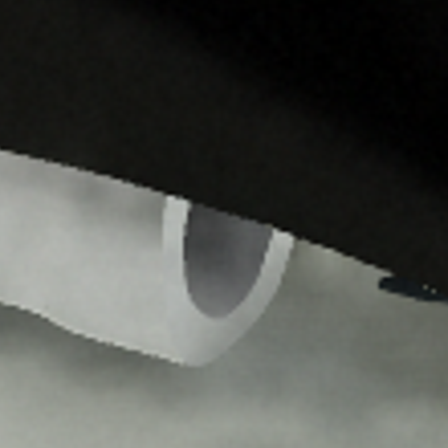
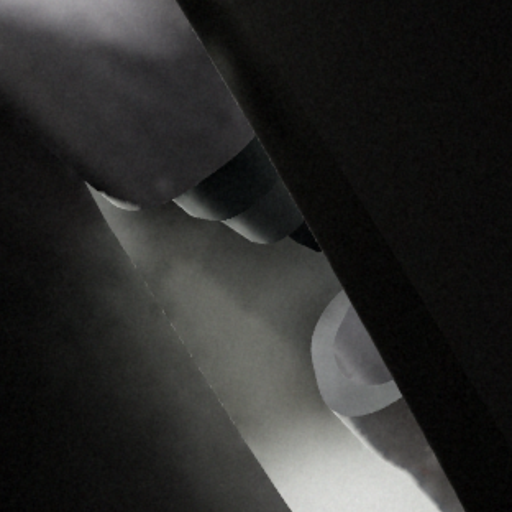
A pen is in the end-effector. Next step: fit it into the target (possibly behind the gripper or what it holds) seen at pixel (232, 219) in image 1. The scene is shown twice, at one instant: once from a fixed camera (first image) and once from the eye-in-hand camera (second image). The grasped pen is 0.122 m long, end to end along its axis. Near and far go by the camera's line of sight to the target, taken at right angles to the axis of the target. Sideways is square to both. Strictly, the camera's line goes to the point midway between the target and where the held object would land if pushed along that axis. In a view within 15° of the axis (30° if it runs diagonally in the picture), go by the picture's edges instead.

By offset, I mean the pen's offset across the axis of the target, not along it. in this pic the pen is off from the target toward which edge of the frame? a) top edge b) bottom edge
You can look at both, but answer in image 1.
b
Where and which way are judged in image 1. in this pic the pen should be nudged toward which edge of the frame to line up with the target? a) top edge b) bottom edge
a
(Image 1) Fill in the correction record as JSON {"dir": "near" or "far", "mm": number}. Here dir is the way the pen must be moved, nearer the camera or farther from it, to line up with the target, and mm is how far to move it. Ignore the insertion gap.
{"dir": "near", "mm": 2.2}
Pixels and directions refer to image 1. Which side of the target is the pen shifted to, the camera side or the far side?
The far side, 2.2 mm.
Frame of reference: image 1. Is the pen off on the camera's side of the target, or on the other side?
the other side
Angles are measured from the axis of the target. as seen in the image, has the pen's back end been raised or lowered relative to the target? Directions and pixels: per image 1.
it's been raised.
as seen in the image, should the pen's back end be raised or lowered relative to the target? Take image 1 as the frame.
it should be lowered.
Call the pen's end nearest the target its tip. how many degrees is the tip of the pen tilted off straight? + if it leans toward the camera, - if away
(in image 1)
-8°
